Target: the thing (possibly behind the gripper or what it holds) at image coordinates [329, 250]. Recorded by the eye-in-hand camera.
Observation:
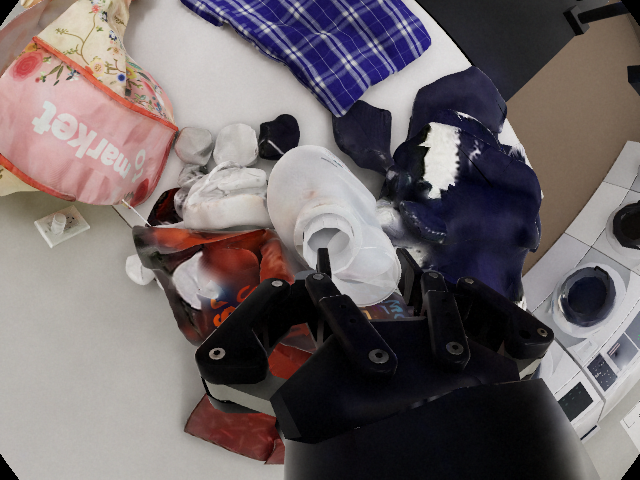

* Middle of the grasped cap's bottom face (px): x=359, y=256
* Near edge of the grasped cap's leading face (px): x=353, y=225
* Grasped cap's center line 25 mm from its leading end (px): x=365, y=277
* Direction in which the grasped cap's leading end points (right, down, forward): [-0.02, -0.45, 0.89]
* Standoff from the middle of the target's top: 2.20 cm
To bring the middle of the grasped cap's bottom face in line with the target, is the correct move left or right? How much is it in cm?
Left, 1.93 cm
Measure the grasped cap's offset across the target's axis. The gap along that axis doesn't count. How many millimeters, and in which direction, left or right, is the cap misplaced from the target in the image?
19.3 mm, right
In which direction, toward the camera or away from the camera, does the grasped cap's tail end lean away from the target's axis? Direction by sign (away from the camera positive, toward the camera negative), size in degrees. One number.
+6
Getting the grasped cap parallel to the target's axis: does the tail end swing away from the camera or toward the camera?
Toward
